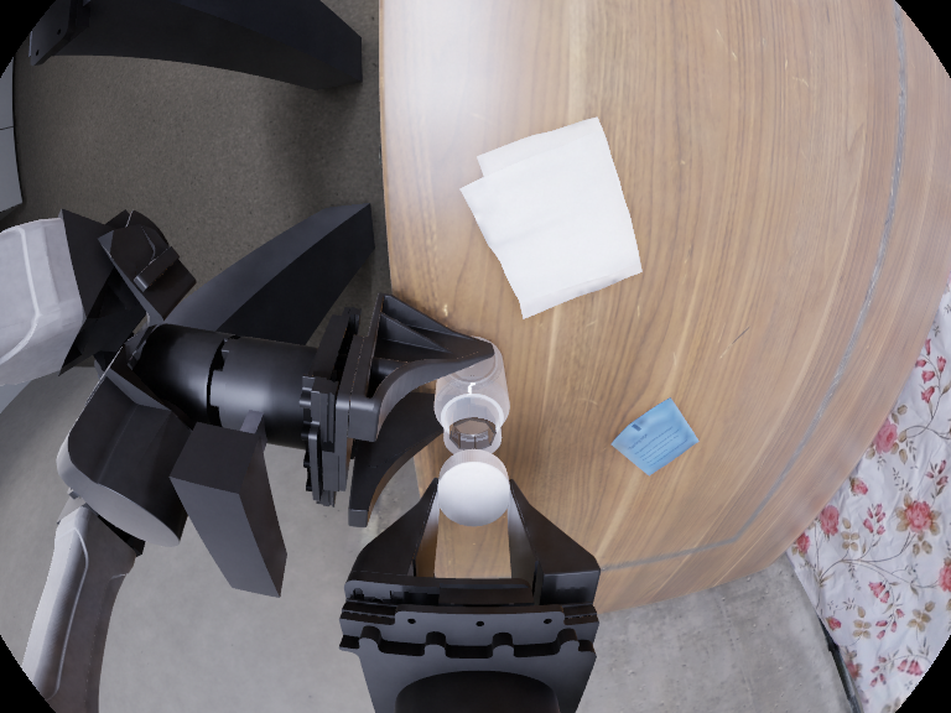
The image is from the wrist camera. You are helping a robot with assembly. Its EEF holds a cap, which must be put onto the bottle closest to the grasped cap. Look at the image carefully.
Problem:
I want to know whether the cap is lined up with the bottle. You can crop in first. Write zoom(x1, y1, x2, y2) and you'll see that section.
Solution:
zoom(390, 370, 550, 530)
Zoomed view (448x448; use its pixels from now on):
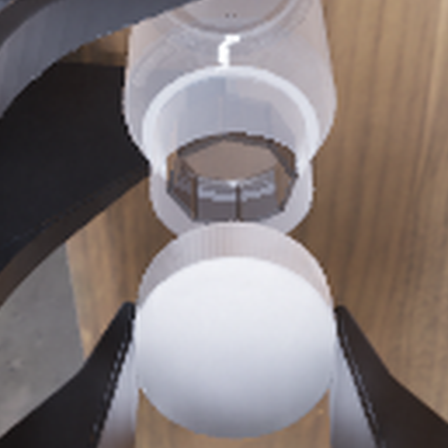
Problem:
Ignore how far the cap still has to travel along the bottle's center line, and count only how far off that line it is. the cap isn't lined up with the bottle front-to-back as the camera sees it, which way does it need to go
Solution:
forward, toward the camera
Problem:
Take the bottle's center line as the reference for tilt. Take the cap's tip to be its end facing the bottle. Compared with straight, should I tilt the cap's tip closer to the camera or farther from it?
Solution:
Closer to the camera.
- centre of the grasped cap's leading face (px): [233, 310]
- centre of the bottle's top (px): [232, 184]
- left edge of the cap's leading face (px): [136, 312]
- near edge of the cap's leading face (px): [231, 221]
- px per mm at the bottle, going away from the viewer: 3.6
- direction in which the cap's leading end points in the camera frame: [-0.01, -0.11, 0.99]
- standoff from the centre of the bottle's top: 21.7 mm
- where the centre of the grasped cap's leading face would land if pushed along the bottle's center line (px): [231, 229]
